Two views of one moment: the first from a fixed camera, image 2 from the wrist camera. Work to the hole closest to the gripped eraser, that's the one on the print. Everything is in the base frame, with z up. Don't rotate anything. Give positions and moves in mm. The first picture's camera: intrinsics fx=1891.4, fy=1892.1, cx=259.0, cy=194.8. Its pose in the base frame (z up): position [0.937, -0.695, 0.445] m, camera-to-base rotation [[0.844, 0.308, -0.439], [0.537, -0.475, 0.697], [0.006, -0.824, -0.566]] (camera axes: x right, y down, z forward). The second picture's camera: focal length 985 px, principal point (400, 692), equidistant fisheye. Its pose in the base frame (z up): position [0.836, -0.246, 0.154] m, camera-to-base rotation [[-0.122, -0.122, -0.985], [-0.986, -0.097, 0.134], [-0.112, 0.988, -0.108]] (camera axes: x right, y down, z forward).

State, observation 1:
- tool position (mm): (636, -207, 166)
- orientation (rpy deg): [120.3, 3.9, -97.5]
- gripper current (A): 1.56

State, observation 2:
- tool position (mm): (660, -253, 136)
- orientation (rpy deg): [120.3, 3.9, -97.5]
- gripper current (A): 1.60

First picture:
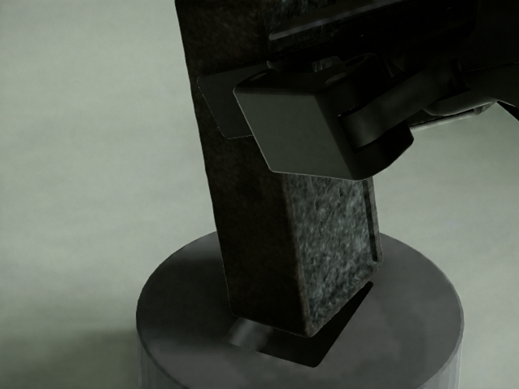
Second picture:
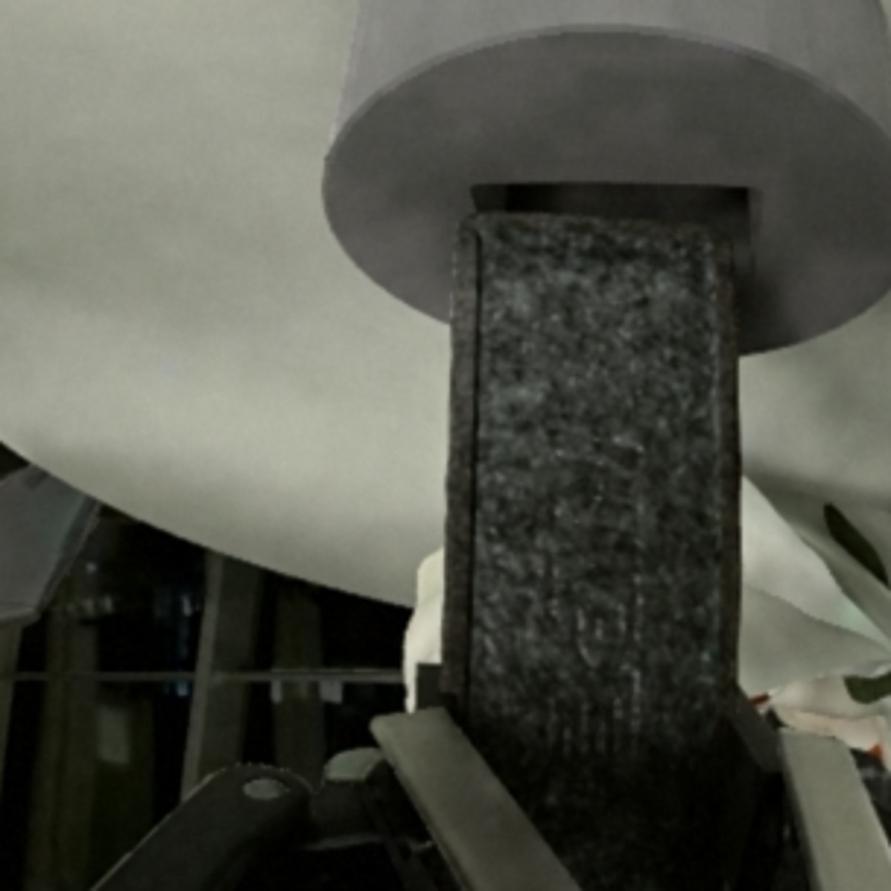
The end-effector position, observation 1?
(636, -207, 166)

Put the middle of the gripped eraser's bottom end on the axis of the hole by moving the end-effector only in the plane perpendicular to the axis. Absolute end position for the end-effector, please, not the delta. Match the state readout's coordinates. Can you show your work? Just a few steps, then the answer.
Now at (660, -253, 136)
Move by (0, -6, 0)
x: 660 + 0 = 660
y: -253 - 6 = -259
z: 136 + 0 = 136
Final answer: (660, -259, 136)
